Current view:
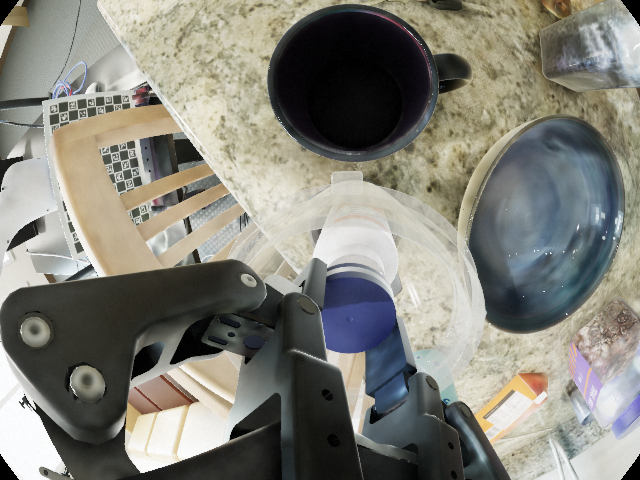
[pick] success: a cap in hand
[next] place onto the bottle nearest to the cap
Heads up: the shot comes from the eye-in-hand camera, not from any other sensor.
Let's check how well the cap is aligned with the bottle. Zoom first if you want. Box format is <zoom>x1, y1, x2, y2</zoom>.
<zoom>290, 220, 420, 350</zoom>
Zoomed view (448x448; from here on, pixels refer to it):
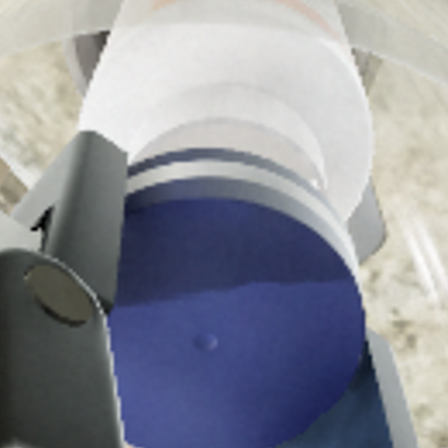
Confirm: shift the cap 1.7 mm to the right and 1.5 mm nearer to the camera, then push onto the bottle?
Not yet. Swing the cap's tail end 2 deg to the left and 4 deg further from the camera, pivoting on its leading end. Then make that move, and guide it straight on.
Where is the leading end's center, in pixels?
(205, 285)
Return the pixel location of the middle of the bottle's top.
(222, 215)
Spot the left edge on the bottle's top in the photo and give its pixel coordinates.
(114, 209)
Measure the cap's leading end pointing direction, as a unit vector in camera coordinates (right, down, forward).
[0.10, -0.30, 0.95]
